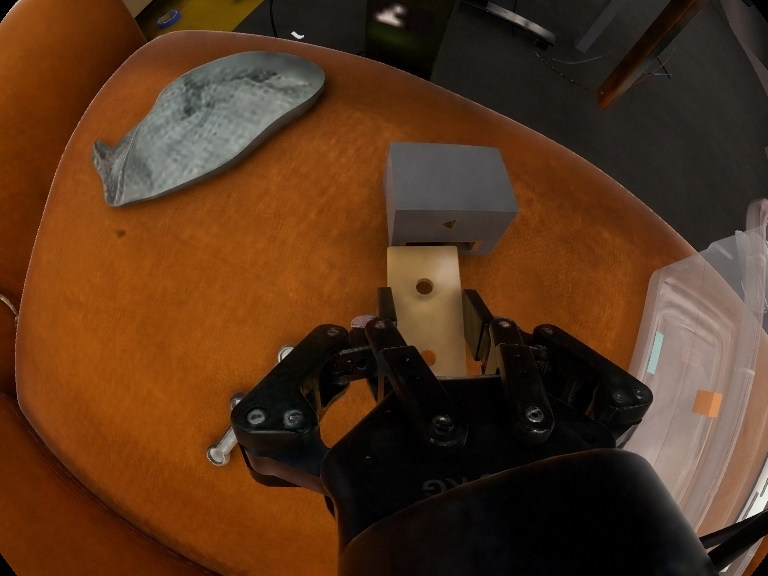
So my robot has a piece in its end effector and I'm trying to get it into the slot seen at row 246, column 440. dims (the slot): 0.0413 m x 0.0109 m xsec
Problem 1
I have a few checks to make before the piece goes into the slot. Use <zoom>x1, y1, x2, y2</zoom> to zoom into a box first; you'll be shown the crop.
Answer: <zoom>320, 210, 490, 380</zoom>
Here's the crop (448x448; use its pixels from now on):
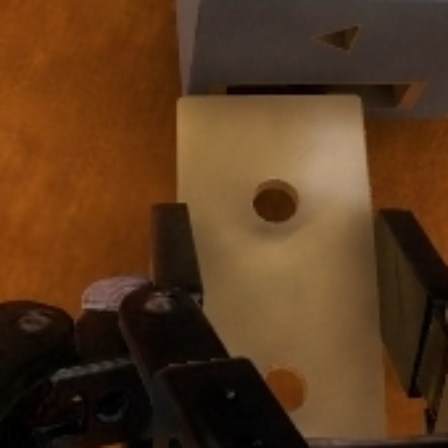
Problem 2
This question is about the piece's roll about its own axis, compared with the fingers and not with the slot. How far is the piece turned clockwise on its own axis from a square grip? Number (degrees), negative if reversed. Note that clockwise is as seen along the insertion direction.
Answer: -6
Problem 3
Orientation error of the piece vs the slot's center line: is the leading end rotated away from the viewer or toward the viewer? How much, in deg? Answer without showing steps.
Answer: Toward, 1°
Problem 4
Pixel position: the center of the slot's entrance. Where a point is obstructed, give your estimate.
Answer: (316, 96)
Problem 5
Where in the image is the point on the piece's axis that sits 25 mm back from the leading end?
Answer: (273, 211)
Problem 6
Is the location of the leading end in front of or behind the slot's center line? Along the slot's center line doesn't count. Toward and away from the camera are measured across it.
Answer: In front
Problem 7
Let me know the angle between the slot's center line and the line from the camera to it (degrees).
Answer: 62°
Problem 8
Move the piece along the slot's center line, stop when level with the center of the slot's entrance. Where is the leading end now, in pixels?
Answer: (267, 97)
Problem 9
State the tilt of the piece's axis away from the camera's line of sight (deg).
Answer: 63°
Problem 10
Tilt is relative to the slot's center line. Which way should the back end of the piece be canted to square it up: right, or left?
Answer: It should be canted right.
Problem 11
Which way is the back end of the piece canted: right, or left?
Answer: It's canted left.
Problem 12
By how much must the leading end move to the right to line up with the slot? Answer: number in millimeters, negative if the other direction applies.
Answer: 10.8
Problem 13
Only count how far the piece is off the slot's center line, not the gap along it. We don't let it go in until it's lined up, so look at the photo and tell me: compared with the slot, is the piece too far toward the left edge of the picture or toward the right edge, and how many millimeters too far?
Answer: Toward the left edge, 10.8 mm
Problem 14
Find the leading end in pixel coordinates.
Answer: (268, 104)
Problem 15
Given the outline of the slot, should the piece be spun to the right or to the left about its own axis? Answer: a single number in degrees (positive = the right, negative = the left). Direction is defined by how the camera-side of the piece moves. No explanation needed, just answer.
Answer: 5
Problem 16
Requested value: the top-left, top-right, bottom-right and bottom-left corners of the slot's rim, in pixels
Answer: (227, 85), (410, 84), (397, 107), (222, 109)
